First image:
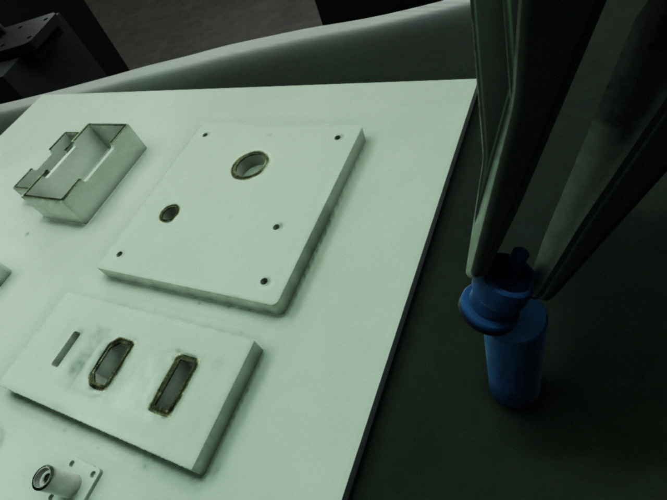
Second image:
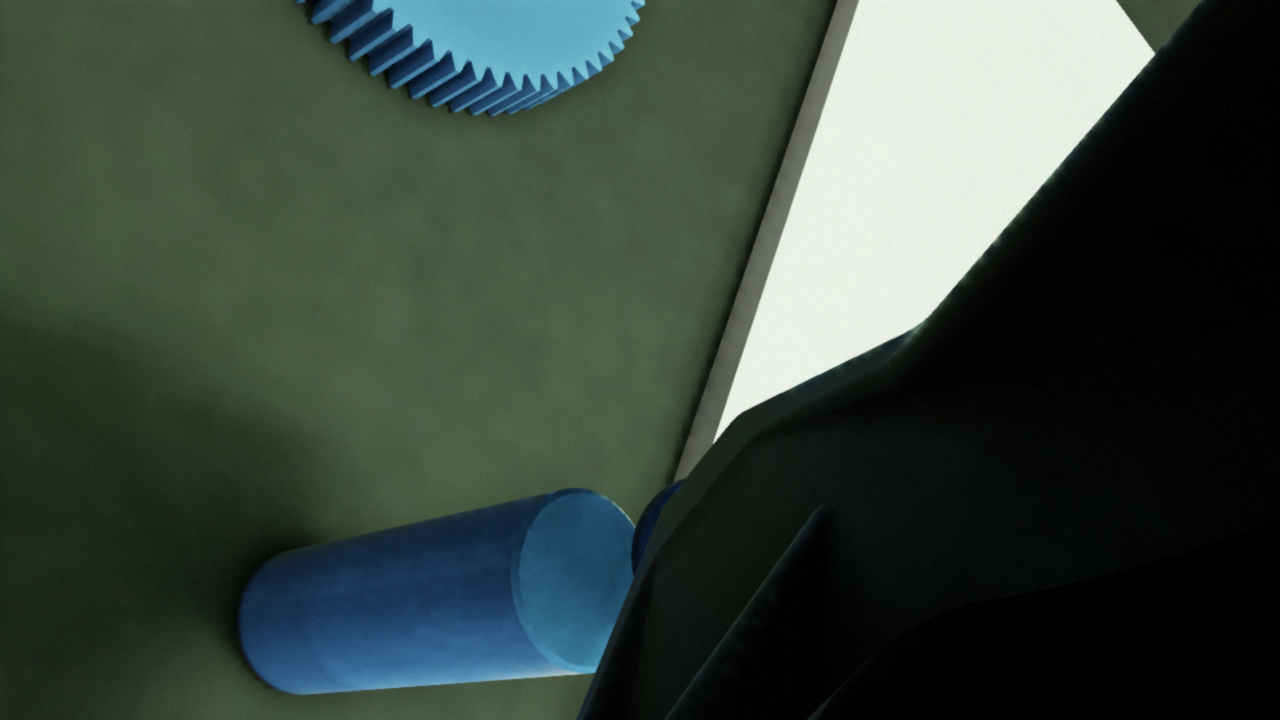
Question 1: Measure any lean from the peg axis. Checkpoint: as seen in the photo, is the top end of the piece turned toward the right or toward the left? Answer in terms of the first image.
right
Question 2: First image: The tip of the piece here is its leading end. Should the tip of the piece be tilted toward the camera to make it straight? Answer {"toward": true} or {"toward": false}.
{"toward": false}
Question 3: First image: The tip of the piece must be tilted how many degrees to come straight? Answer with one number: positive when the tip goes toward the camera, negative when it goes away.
-9°
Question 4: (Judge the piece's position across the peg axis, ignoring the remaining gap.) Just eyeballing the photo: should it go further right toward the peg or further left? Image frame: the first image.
It should go further right.
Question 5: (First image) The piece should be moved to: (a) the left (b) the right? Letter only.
b
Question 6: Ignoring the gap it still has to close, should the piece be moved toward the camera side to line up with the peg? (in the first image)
No
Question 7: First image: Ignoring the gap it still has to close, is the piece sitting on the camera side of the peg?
Yes
